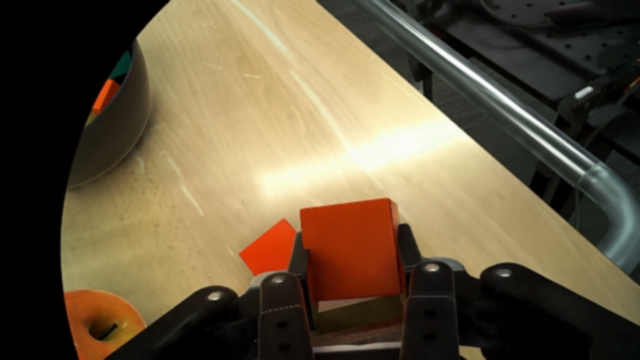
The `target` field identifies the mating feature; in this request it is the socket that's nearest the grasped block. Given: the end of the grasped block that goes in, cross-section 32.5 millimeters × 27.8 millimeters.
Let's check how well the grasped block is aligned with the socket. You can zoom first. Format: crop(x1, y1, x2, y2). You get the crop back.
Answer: crop(280, 100, 540, 360)
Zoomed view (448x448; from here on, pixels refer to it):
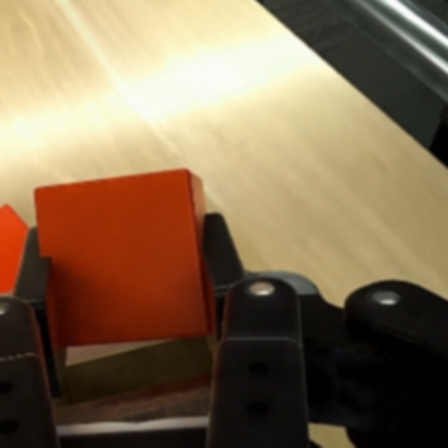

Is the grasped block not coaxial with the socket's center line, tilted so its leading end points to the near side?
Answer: yes

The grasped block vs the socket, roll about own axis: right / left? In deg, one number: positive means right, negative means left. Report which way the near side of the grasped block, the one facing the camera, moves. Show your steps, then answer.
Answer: Across its leading end, its midline runs from (65, 340) to (216, 328)
Matched to the socket, that would run from (63, 341) to (216, 327)
So it's rolled about 7° left
Final answer: -7

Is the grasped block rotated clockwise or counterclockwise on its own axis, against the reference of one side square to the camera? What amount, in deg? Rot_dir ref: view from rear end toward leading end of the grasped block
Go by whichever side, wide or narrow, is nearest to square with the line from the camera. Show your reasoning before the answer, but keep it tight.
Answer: Across its leading end, its midline runs from (65, 340) to (216, 328)
Square to the camera, that would run from (63, 342) to (216, 326)
So it's rolled about 10° clockwise
Final answer: 10° clockwise

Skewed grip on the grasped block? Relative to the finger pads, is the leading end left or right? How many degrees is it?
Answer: 1° right

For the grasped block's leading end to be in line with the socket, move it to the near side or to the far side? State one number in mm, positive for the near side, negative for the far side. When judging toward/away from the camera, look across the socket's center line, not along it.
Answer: -13.8

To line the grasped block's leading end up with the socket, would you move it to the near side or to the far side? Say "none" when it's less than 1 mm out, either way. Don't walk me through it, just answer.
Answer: far side

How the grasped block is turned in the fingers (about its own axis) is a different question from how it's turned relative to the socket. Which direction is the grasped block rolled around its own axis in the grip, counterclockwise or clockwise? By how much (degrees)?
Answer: 10° clockwise
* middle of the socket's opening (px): (129, 369)
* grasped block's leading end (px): (139, 334)
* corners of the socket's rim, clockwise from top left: (60, 367), (204, 331), (213, 371), (42, 412)
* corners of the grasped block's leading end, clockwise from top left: (48, 349), (80, 332), (221, 321), (210, 336)
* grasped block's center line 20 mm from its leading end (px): (128, 240)
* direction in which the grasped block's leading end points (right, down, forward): [0.11, 0.98, -0.14]
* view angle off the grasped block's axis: 84°
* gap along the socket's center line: 10.3 mm
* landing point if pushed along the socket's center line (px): (152, 381)
